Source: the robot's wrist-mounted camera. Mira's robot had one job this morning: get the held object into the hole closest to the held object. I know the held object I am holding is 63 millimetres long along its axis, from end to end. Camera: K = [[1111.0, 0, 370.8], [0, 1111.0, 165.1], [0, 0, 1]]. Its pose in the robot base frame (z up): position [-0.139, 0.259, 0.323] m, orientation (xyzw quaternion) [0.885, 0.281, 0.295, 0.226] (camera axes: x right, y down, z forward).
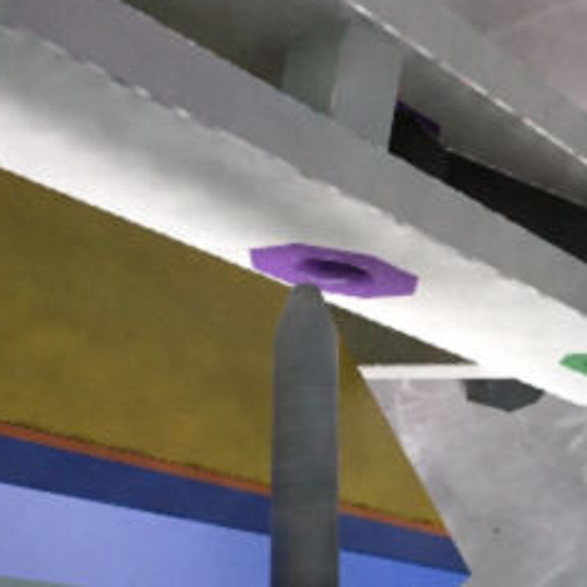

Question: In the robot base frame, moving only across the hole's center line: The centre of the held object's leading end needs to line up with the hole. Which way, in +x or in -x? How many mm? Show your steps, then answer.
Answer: Move right ≈ 2.4 mm, along [0.74, 0.48, 0.47]
Move away from the camera ≈ 8.0 mm, along [0.67, -0.53, -0.52]
x: 2.4 × 0.74 + 8.0 × 0.67 = 7.1 mm
=> +x, 7.1 mm

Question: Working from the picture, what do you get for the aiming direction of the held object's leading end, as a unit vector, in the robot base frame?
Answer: [-0.14, 0.61, -0.78]

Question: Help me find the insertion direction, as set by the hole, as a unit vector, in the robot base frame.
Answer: [0.00, 0.70, -0.72]

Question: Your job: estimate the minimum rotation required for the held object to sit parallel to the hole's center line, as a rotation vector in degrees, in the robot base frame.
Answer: [6, -6, -6]

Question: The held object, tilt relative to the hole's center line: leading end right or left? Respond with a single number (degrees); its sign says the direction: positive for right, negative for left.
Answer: -10

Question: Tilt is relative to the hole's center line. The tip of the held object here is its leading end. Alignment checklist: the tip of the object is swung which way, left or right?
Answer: left

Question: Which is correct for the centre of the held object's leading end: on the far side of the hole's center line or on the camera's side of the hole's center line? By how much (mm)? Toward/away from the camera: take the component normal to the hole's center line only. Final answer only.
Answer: camera's side, 8.0 mm

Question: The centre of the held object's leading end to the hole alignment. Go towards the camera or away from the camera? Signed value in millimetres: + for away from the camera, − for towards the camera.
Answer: 8.0

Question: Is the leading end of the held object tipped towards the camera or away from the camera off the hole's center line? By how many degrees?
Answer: towards, 1°

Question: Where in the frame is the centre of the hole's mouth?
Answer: (333, 272)

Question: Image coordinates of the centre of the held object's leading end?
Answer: (305, 284)

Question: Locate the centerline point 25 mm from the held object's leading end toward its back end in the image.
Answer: (304, 569)

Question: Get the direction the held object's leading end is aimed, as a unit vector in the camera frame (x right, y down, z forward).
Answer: [-0.02, -0.95, 0.32]

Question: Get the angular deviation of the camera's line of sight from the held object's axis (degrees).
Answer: 77°

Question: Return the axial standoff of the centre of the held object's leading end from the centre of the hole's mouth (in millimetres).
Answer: 3.7 mm

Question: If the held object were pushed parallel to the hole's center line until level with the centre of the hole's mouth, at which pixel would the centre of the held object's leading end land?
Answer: (312, 246)
